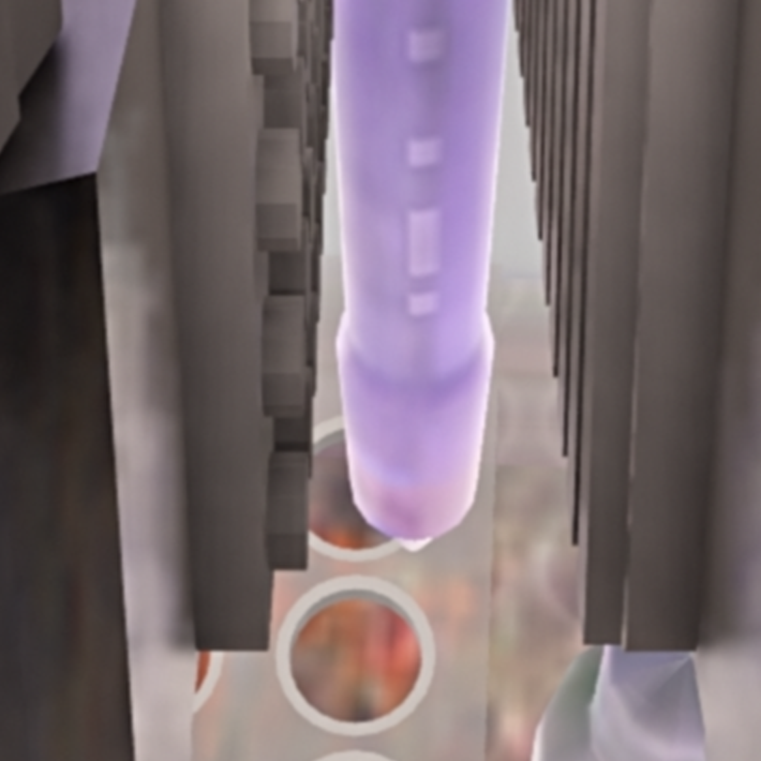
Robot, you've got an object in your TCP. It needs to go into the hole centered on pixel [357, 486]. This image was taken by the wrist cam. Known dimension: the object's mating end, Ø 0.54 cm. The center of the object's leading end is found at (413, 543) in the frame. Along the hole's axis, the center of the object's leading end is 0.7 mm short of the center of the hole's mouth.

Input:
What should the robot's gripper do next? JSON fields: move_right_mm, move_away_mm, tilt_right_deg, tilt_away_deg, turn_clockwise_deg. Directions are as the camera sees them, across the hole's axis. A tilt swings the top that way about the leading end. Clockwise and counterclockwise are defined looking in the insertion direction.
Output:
{"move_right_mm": -4.7, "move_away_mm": 5.8, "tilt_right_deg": -1, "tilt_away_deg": 1, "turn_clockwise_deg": 0}

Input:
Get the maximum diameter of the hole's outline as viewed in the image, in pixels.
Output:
128 px

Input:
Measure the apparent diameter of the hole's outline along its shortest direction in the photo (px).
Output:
122 px

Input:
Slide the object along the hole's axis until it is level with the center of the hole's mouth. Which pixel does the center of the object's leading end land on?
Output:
(413, 546)
